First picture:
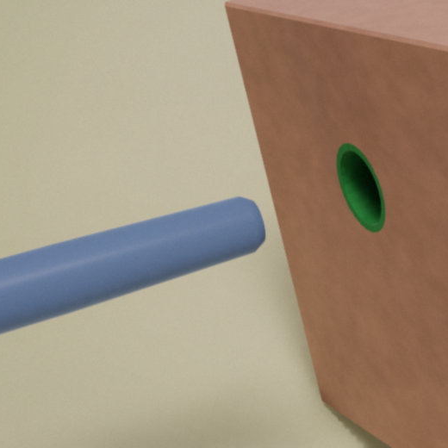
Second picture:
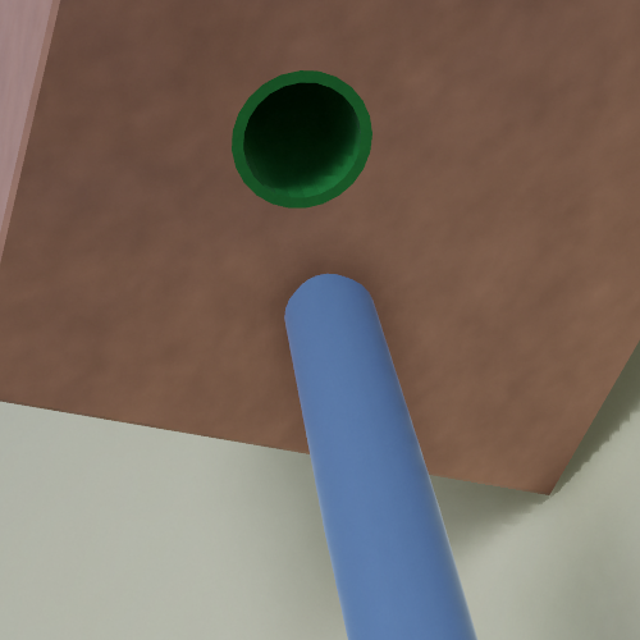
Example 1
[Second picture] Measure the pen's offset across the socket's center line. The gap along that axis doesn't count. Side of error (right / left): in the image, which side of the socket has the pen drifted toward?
Left
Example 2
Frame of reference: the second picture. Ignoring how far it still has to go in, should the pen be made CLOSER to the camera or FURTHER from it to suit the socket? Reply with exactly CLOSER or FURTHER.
CLOSER
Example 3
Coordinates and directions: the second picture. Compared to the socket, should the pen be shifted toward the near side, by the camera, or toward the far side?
Toward the near side, 8.6 mm.
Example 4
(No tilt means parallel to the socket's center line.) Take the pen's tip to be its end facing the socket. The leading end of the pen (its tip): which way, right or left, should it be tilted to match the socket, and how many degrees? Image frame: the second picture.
Left, 5°
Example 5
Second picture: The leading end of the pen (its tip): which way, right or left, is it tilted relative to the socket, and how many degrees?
Right, 5°
